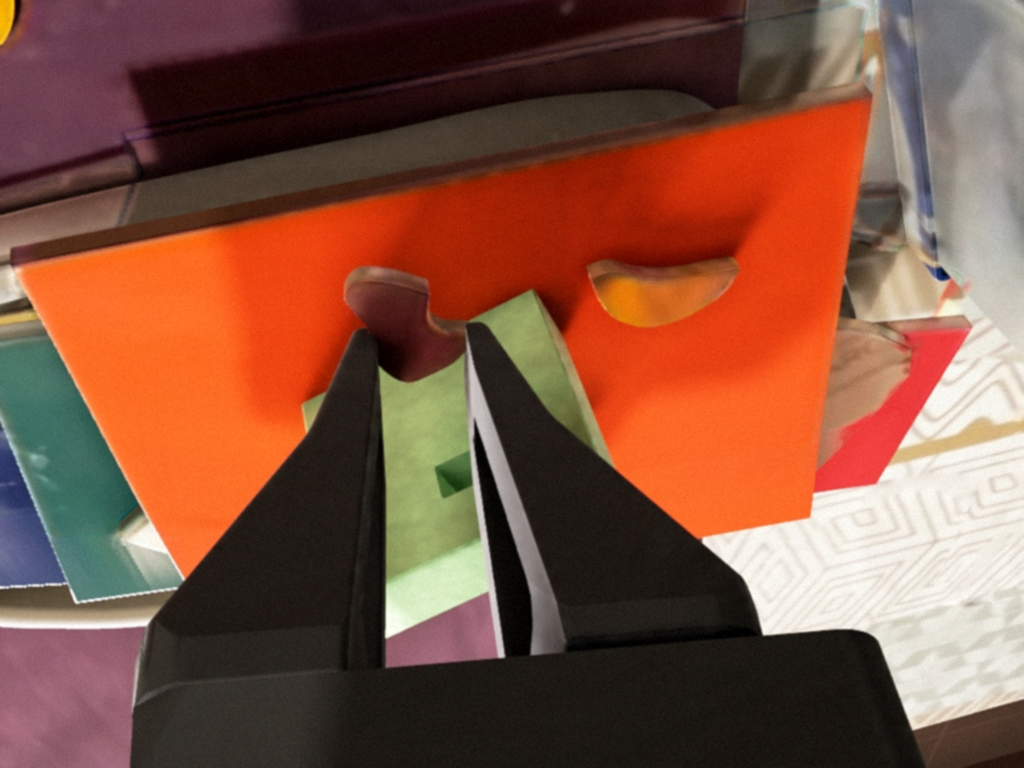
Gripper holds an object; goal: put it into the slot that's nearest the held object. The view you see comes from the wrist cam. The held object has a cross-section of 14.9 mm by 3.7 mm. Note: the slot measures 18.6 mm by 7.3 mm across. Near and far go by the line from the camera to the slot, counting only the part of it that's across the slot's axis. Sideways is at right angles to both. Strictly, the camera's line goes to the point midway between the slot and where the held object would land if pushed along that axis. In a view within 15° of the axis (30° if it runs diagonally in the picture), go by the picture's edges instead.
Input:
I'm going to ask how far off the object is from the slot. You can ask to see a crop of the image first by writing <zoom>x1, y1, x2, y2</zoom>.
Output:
<zoom>320, 250, 670, 600</zoom>
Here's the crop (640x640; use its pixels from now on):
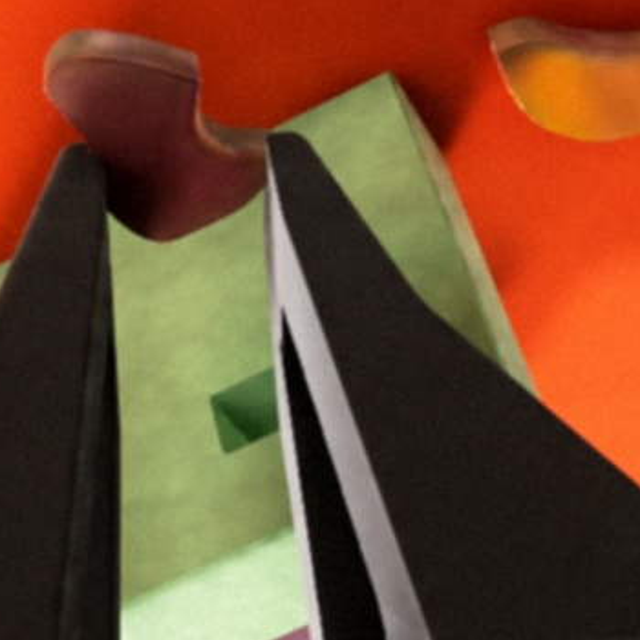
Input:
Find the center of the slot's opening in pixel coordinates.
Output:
(300, 386)
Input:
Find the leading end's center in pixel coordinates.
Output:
(219, 208)
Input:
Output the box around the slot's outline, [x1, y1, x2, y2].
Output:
[207, 316, 396, 456]
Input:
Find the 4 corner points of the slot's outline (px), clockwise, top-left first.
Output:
(207, 397), (376, 316), (396, 374), (223, 456)
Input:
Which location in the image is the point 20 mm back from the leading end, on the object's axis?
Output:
(84, 53)
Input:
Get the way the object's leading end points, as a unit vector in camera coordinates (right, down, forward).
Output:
[0.49, 0.60, 0.63]
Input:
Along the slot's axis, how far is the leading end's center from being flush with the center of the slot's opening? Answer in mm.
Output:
29 mm
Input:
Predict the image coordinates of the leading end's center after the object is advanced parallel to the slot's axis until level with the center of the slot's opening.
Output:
(348, 375)
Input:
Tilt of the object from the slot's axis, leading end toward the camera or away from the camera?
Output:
toward
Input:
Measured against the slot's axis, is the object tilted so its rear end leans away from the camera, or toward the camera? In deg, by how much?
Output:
away, 10°
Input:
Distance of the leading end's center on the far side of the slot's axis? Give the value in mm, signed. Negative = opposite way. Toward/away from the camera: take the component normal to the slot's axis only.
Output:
-3
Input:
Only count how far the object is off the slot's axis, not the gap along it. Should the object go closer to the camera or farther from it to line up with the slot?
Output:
Farther
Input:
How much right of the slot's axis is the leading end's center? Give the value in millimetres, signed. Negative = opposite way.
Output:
4
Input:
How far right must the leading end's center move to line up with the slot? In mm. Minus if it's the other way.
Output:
-4
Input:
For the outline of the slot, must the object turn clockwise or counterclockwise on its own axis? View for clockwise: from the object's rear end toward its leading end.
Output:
counterclockwise
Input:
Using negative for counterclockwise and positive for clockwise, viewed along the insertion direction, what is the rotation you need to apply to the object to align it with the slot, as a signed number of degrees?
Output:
-4°
